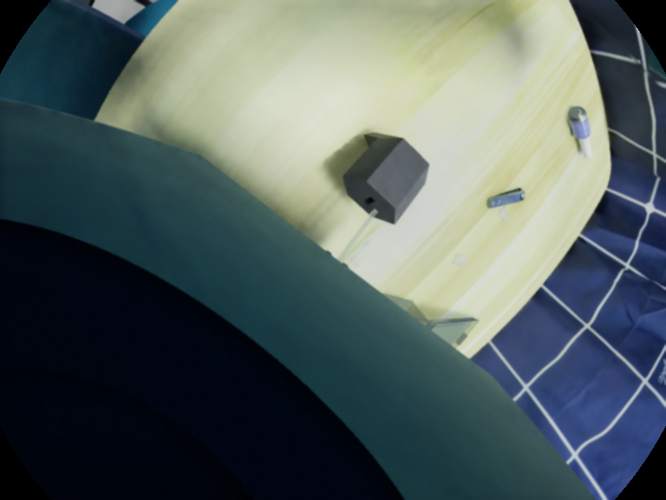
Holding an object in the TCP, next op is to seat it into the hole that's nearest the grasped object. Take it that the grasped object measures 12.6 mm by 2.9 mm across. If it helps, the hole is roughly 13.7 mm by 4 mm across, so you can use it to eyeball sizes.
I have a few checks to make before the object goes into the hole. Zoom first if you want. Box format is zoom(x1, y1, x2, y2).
zoom(320, 170, 420, 270)
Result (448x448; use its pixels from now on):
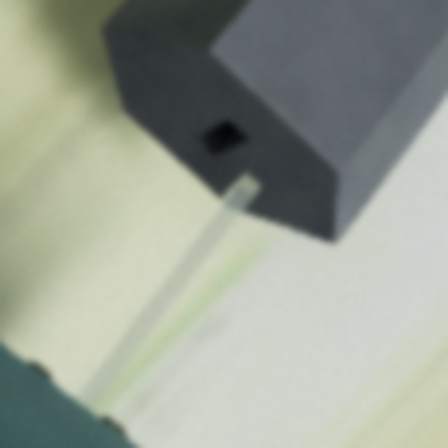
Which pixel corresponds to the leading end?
(248, 184)
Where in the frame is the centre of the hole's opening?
(220, 138)
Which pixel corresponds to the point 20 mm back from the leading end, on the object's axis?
(160, 301)
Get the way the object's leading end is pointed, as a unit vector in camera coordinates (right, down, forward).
[0.61, -0.79, 0.00]
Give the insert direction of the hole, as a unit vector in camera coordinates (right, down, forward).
[0.63, -0.77, 0.14]
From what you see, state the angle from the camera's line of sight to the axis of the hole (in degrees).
69
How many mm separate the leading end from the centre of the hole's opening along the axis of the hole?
2.7 mm
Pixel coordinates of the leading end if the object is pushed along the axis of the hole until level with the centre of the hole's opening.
(259, 170)
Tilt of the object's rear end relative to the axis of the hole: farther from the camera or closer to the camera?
Farther
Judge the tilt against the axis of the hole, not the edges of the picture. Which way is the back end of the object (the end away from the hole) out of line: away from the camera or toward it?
Away from the camera
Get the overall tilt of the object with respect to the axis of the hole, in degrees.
8
